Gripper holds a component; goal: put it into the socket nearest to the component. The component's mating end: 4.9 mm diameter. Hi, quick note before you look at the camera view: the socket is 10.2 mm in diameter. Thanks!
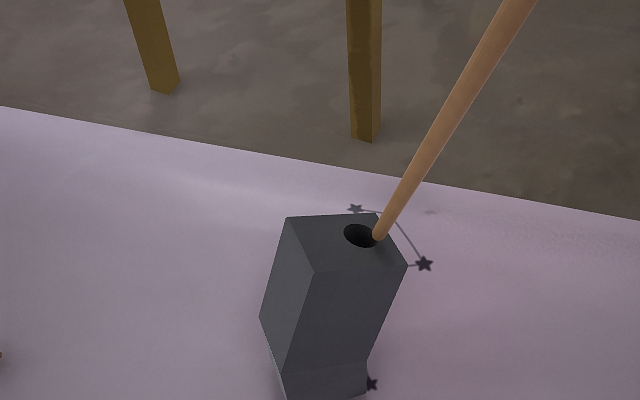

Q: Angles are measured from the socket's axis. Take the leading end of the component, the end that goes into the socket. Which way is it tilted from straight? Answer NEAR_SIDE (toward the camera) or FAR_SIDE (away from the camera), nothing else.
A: FAR_SIDE
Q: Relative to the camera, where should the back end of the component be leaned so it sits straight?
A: Away from the camera
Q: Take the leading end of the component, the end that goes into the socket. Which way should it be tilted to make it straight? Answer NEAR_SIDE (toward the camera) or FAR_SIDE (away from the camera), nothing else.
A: NEAR_SIDE
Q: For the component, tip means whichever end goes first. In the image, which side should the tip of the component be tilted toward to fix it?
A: Right
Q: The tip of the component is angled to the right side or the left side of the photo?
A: It is angled to the left side.
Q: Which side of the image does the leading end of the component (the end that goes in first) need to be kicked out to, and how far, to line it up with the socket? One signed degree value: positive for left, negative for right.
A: -7°
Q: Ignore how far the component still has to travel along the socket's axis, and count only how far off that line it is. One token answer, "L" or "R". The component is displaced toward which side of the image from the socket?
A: R
